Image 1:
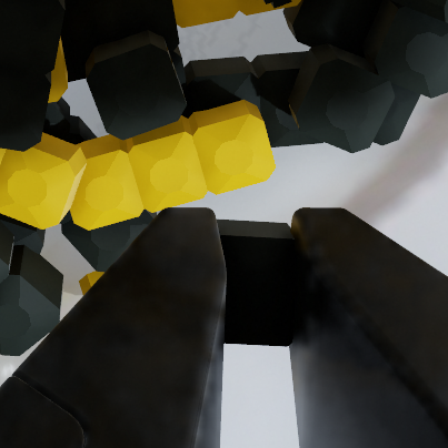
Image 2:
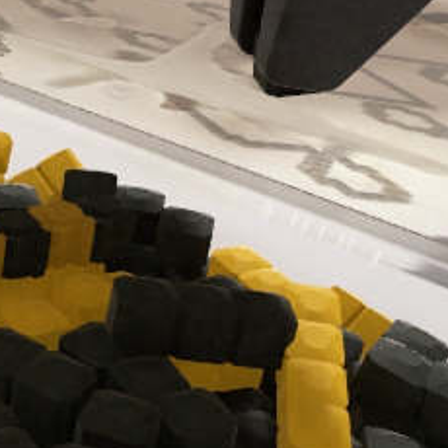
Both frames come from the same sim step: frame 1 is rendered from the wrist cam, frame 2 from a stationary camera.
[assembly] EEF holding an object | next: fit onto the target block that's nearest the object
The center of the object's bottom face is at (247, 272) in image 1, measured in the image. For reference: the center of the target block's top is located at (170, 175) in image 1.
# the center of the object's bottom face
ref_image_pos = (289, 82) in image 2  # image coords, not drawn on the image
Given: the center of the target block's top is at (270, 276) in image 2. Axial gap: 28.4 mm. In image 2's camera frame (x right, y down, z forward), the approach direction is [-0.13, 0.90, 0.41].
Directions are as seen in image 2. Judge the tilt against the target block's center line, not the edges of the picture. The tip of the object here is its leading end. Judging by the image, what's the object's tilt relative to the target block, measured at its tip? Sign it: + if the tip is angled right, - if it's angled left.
8°

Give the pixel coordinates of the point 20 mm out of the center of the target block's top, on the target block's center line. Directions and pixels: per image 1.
(187, 252)

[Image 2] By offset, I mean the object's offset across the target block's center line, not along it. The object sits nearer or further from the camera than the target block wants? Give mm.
Further, 2.9 mm.

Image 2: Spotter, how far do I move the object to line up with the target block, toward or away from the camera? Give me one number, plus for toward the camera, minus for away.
+2.9 mm

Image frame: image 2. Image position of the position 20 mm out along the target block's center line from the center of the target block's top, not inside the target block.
(299, 151)

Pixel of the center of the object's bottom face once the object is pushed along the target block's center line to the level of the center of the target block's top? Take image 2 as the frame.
(249, 262)

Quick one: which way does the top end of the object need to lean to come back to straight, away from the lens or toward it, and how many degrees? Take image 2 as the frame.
Away from the lens, 7°

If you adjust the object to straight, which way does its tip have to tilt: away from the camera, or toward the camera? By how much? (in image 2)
Toward the camera, 7 degrees

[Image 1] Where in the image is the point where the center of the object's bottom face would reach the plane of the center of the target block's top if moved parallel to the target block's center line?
(211, 159)

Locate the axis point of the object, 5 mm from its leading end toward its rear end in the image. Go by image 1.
(252, 286)

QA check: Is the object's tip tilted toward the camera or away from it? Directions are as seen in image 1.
The tip is tilted 11° away from the camera.
